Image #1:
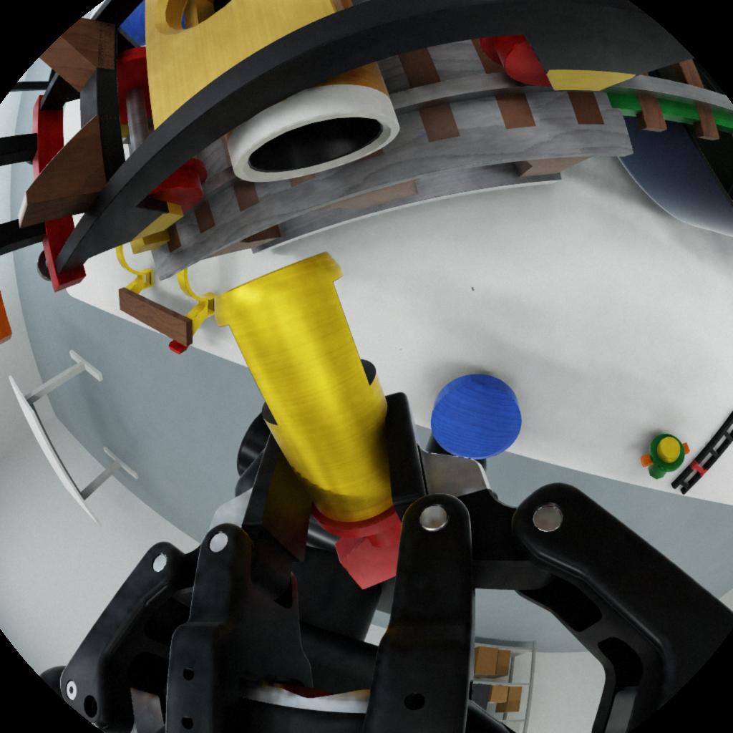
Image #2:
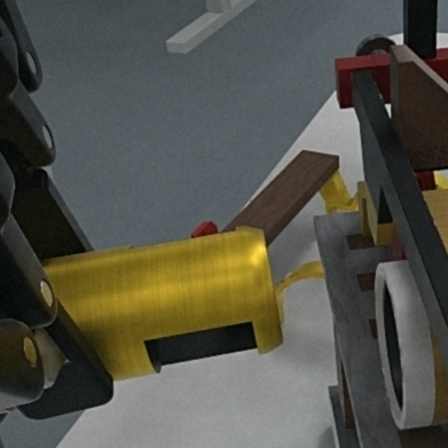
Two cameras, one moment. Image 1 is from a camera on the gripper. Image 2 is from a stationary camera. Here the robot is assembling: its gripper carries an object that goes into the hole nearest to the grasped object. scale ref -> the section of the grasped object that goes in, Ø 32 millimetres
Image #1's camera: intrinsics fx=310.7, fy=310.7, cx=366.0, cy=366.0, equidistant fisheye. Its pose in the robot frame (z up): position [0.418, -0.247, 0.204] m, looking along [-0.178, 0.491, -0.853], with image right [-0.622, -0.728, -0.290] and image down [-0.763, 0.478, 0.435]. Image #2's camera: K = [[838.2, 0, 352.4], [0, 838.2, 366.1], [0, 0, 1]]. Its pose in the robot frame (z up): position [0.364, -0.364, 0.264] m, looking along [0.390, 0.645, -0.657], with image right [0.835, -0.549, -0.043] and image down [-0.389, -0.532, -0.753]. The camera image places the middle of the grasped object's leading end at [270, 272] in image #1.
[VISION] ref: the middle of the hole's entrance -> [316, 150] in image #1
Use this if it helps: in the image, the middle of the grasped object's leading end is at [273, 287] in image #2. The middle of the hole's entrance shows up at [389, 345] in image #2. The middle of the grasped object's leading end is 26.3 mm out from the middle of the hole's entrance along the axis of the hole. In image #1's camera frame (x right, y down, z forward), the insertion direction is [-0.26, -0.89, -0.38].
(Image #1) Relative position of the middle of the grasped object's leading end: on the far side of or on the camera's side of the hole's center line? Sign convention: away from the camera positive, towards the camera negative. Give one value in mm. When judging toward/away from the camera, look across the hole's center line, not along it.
-2.6
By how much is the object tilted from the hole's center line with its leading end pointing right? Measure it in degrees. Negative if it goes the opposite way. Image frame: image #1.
-3
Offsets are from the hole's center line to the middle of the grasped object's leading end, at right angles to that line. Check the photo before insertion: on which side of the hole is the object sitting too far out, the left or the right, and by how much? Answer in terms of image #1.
The left, 18.9 mm
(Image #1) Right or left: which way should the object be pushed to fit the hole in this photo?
It should be pushed to the right.
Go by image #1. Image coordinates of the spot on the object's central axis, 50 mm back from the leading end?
[341, 441]
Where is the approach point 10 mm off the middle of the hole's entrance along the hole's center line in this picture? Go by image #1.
[327, 186]
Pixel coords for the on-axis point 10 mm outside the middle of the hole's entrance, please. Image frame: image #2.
[349, 351]
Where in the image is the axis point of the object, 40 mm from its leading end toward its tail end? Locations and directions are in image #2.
[111, 315]
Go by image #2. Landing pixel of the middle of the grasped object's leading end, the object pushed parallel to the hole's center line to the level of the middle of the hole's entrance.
[377, 272]
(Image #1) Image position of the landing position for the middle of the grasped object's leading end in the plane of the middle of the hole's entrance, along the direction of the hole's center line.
[239, 170]
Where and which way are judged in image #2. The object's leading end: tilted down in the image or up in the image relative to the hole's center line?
up
